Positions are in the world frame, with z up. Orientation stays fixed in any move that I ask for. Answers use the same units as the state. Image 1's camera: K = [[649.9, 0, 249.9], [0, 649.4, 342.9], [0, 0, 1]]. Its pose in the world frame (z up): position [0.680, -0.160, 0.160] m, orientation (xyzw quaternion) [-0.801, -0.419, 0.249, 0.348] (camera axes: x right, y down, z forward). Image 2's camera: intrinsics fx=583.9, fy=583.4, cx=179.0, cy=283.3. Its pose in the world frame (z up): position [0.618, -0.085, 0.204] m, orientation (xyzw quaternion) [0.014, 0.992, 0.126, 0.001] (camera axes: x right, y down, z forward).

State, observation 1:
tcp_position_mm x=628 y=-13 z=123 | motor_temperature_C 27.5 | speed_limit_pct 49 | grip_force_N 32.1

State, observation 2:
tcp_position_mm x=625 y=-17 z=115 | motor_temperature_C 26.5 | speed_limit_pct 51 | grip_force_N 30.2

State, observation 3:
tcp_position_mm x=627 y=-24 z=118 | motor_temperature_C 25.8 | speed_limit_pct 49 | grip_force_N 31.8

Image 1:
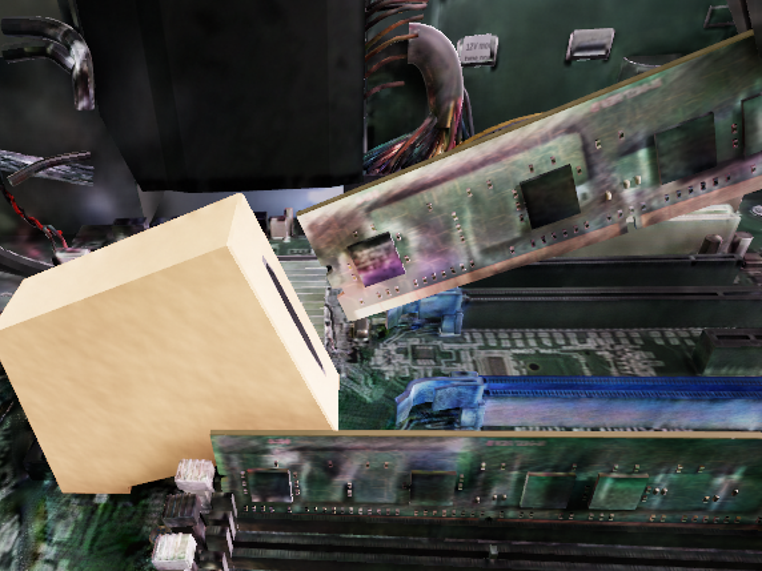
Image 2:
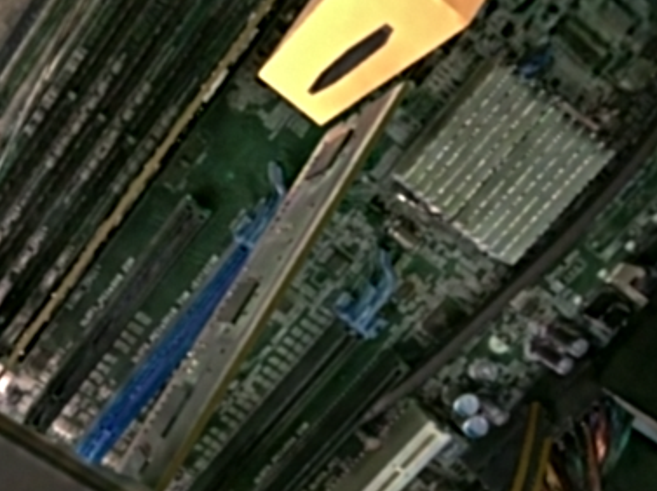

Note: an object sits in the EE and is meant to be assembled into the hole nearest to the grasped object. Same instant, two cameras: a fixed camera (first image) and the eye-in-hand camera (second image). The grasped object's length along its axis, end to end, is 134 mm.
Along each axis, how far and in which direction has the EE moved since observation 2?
x=2 y=-7 z=3

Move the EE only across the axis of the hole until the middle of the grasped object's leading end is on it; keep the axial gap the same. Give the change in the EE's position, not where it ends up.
x=7 y=-4 z=-5
